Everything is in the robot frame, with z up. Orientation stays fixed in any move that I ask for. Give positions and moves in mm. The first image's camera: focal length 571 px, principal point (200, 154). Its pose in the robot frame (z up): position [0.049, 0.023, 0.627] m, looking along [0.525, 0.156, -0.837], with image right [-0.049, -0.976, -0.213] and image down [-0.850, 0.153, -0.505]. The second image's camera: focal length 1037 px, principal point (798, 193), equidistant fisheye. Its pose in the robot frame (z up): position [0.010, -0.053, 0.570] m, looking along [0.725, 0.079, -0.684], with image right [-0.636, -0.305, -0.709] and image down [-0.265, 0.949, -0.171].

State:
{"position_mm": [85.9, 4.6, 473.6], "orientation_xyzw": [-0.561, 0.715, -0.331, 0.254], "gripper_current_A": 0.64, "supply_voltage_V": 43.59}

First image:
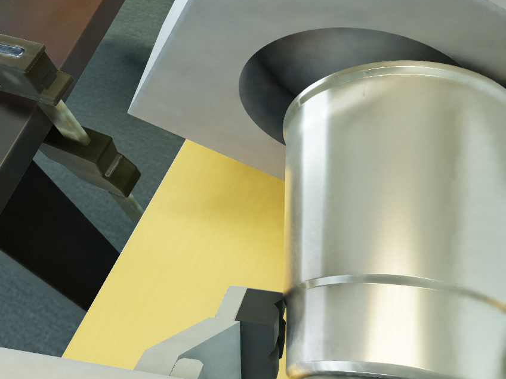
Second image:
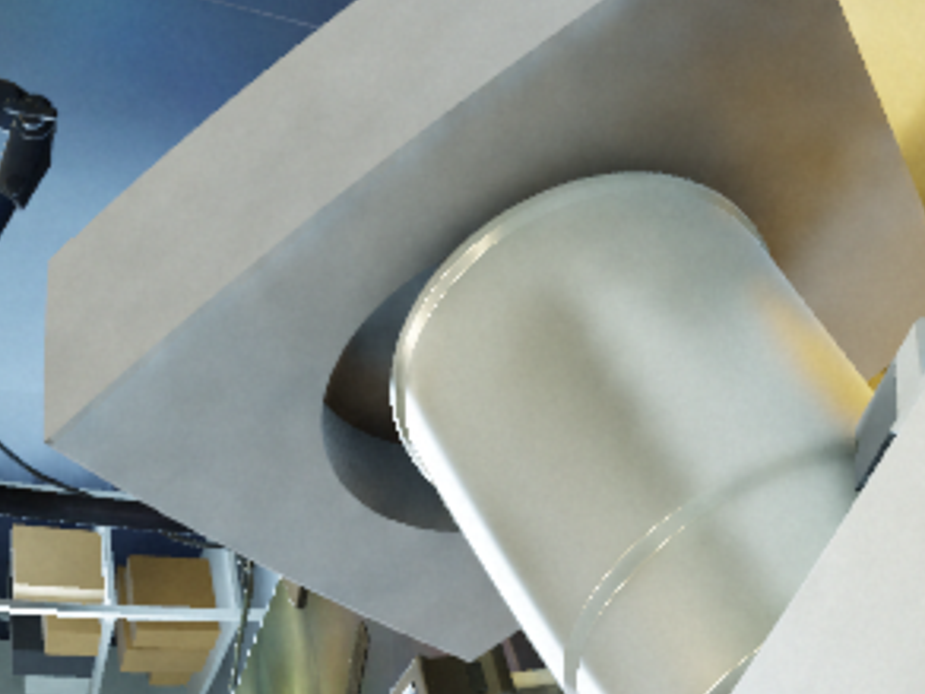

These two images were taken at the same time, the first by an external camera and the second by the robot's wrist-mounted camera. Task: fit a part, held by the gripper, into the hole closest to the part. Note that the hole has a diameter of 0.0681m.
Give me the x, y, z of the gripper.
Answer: [85.9, 4.6, 473.6]
